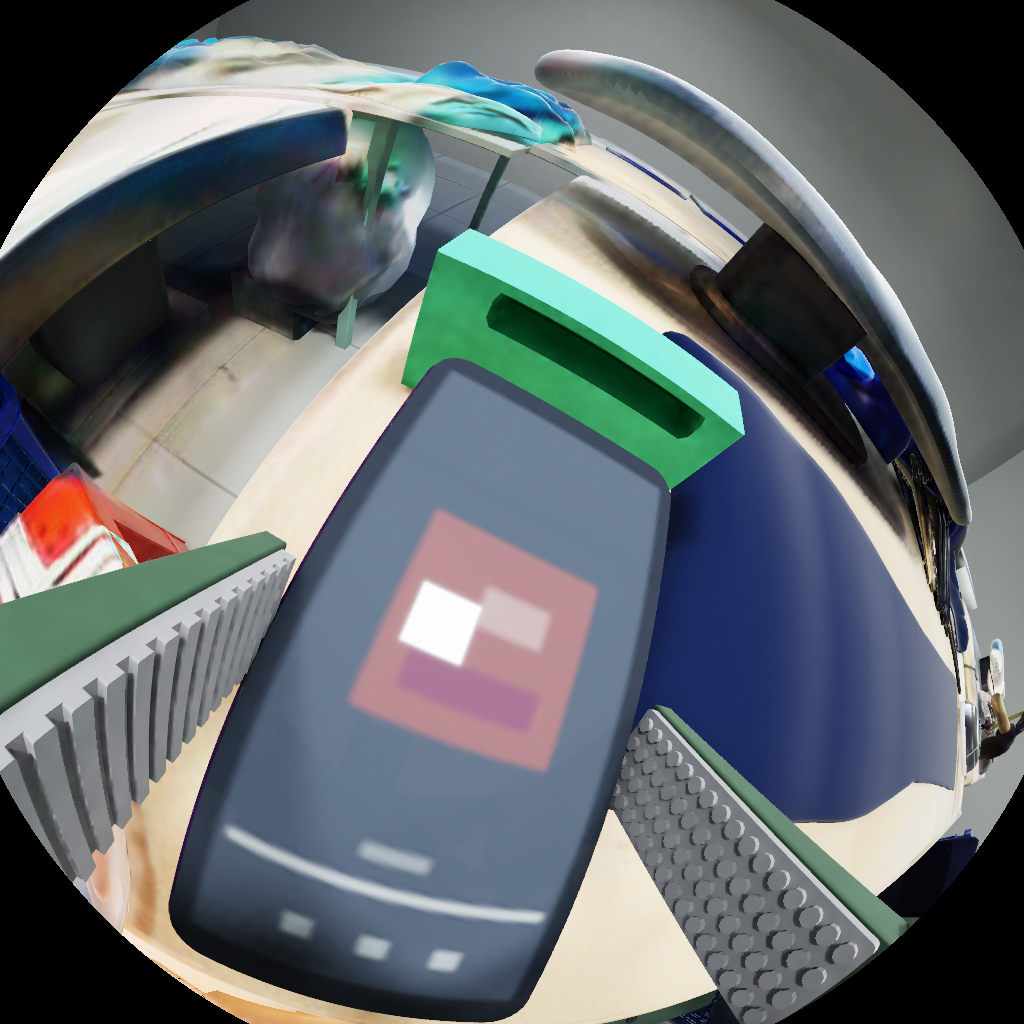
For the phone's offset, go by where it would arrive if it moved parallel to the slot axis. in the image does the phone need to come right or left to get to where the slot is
right
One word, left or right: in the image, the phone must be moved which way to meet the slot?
right
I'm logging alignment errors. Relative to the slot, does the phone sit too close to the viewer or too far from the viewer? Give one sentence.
It sits too far from the viewer.
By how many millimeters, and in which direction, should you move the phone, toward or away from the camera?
1 mm toward the camera
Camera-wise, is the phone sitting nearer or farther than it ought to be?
farther
